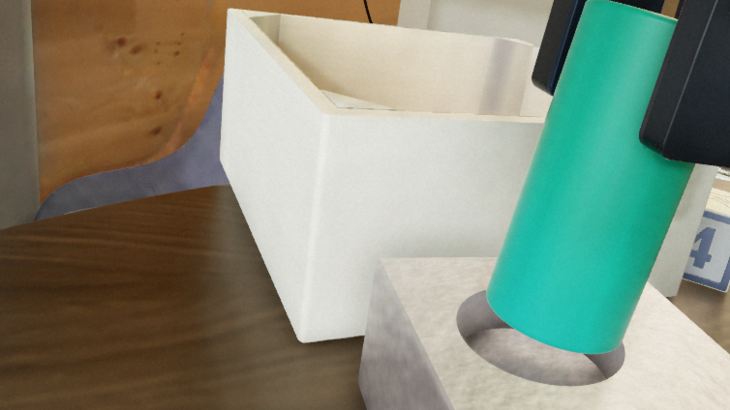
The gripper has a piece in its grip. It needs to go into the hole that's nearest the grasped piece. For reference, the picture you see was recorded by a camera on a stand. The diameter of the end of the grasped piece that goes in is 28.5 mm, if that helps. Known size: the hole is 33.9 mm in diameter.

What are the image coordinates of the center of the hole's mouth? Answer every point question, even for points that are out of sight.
[540, 331]

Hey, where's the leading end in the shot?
[552, 317]

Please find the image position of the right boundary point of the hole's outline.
[626, 355]

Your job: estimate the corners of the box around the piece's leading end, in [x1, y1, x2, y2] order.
[484, 283, 620, 356]

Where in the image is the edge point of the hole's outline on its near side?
[527, 379]

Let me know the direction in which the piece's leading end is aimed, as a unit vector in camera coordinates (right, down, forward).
[-0.29, 0.92, 0.25]

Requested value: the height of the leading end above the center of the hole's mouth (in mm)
2

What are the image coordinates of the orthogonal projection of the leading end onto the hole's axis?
[543, 320]

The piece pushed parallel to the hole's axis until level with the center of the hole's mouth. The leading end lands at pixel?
[549, 327]

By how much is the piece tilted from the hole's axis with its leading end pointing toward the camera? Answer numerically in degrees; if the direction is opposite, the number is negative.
+6.9

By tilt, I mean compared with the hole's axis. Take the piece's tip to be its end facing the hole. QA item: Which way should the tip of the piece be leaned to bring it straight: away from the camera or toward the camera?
The tip should be leaned 6.9° away from the camera.

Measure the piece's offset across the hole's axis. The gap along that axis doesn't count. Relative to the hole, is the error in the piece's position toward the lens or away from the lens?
Away from the lens

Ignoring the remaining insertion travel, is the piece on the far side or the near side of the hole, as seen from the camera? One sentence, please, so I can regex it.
It is on the far side.

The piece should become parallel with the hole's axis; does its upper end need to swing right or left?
left
